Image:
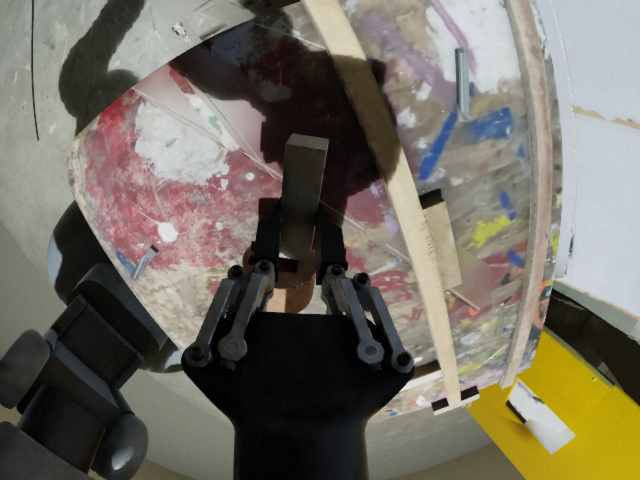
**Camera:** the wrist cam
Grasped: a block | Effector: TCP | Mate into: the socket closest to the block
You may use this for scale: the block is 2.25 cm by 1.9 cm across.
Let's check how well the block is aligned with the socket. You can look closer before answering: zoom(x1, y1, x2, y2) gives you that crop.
zoom(200, 140, 360, 300)
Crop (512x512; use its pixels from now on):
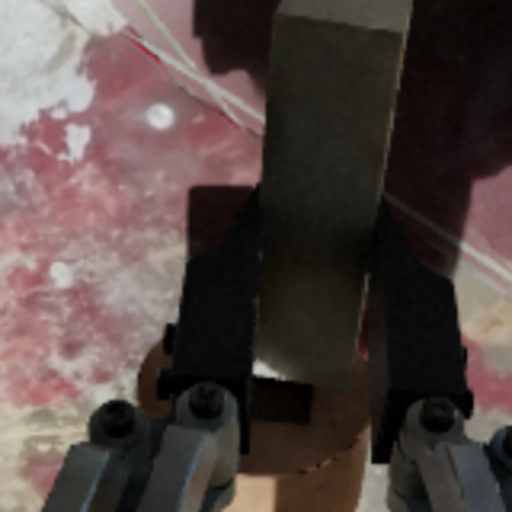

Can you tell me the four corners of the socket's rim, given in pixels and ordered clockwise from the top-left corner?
[207, 345], [316, 355], [310, 425], [192, 414]

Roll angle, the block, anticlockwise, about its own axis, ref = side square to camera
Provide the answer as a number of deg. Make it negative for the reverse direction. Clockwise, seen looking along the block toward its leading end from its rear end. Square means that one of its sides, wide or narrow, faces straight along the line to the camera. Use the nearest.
-6

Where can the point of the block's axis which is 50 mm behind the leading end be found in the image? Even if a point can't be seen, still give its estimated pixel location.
[326, 165]

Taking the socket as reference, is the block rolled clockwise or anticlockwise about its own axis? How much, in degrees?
Clockwise, 6 degrees

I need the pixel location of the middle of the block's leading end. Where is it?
[305, 354]

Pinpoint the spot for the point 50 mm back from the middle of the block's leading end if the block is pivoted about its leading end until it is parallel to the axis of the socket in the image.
[322, 166]

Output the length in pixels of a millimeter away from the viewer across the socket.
3.0

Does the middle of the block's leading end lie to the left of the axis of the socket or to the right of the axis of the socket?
Right

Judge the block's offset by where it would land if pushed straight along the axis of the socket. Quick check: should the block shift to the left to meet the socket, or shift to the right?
It should shift to the left.

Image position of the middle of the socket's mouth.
[256, 383]

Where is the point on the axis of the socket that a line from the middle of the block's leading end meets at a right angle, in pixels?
[257, 347]

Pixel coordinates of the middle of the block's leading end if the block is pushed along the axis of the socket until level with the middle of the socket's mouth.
[302, 390]

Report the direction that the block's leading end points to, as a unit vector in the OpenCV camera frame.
[-0.13, 0.76, 0.64]

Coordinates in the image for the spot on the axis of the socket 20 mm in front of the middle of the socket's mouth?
[258, 320]

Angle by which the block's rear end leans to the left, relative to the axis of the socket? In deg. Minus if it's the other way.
-1

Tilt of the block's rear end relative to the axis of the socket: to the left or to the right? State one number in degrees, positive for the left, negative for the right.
-1

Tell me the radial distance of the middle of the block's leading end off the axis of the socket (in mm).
11.1 mm
